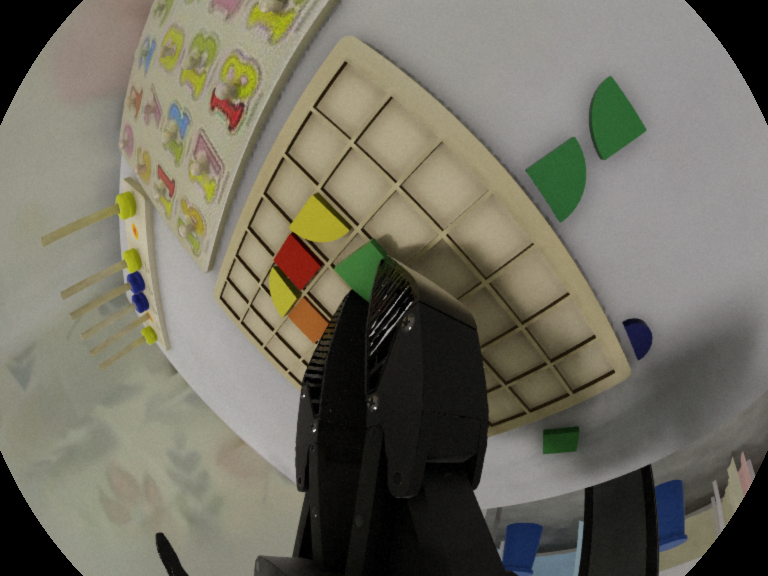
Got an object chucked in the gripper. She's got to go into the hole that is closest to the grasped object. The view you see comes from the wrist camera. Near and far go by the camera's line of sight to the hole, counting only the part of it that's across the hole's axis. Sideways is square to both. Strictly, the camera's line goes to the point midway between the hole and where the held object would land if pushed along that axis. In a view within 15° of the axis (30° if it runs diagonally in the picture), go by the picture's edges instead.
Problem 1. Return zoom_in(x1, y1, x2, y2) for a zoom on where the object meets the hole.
zoom_in(310, 180, 480, 350)
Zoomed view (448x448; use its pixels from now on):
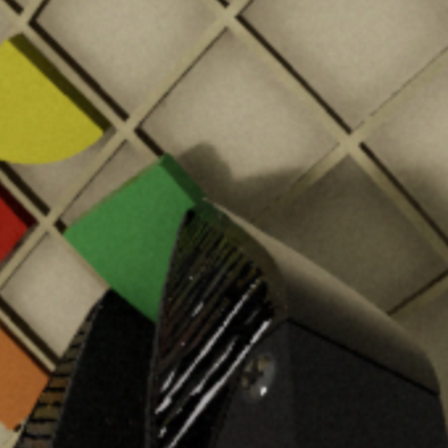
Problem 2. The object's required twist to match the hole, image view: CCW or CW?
CCW
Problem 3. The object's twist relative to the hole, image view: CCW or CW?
CW
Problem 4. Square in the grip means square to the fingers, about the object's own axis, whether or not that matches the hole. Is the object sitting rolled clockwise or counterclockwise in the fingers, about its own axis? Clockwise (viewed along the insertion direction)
Clockwise
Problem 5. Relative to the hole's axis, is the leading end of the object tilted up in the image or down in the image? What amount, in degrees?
Up, 11°
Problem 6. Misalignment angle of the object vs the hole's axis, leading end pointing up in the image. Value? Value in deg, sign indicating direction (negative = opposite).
11
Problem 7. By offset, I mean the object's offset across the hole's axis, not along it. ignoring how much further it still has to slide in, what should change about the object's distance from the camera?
make it farther
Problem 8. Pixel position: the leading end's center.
(163, 239)
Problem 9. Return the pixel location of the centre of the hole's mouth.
(134, 233)
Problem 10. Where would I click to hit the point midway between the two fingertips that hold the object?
(171, 253)
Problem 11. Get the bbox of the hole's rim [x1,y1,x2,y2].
[51, 137, 228, 319]
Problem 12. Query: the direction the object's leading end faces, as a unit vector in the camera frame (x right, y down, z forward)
[0.25, -0.59, 0.77]
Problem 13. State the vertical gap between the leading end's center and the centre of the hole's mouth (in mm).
5.7 mm
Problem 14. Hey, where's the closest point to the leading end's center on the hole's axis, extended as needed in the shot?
(121, 245)
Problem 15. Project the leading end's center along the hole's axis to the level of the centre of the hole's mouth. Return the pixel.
(176, 228)
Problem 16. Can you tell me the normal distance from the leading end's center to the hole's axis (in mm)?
9.4 mm
